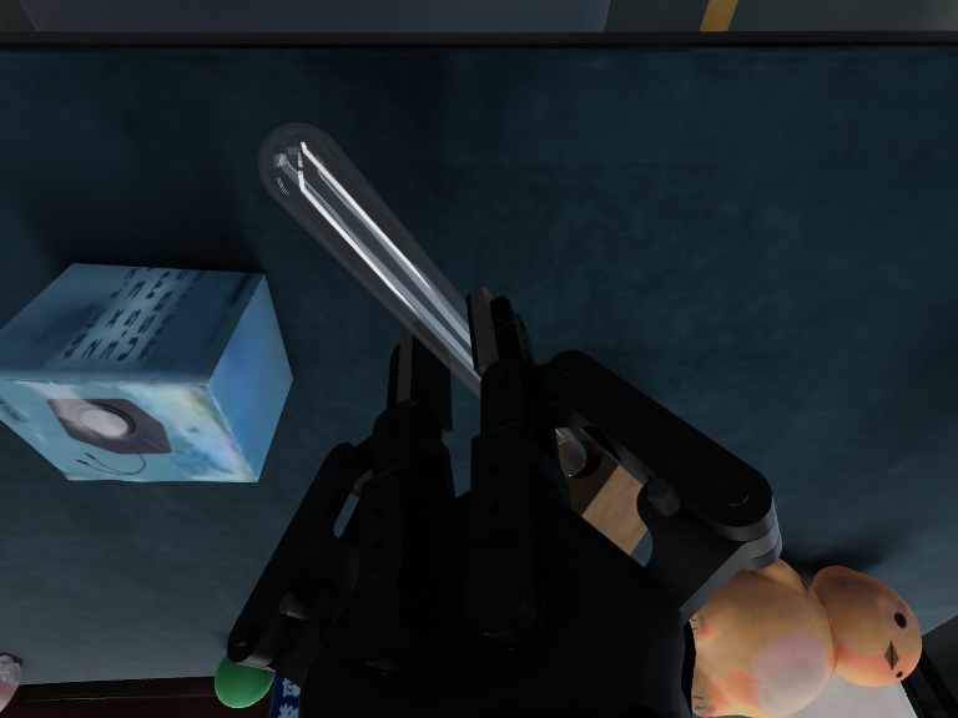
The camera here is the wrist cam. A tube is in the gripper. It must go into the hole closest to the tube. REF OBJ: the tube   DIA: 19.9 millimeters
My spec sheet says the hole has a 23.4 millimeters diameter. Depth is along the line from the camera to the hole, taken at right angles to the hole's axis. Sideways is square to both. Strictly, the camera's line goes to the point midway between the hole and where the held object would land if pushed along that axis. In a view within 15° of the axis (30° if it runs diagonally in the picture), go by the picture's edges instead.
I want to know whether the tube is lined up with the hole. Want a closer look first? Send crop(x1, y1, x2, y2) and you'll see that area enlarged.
crop(530, 400, 660, 530)
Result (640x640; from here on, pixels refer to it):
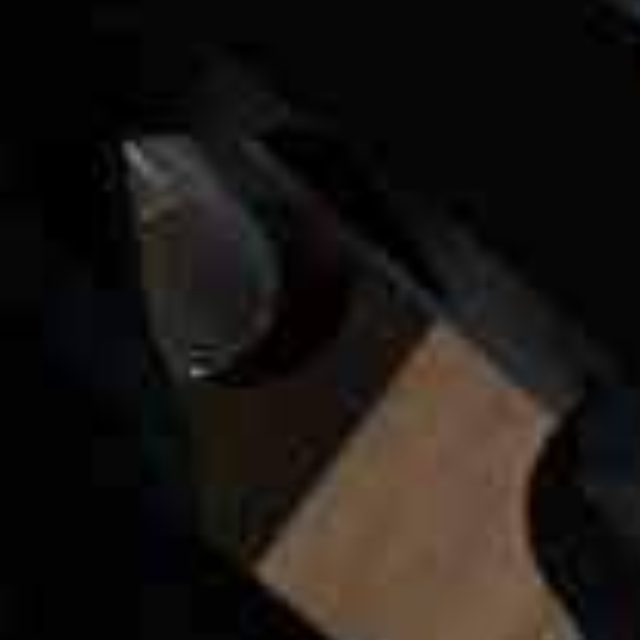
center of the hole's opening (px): (256, 290)
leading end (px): (187, 288)
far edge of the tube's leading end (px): (133, 224)
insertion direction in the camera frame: [0.53, 0.61, 0.59]
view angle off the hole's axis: 38 degrees
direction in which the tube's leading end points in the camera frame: [0.46, 0.51, 0.73]
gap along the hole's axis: 14.2 mm
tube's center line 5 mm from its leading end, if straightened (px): (166, 265)
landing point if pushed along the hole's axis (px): (242, 352)
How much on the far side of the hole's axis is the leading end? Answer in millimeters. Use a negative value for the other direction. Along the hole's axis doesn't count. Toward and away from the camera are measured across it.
-5.1
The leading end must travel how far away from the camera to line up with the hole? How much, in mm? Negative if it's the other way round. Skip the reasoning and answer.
5.1
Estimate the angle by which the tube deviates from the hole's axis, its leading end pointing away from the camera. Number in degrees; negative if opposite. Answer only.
10
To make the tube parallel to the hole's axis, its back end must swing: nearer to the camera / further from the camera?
further
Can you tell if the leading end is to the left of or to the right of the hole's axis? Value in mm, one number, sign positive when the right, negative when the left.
-5.5
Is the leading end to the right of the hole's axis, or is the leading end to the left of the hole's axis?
left
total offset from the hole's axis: 7.5 mm
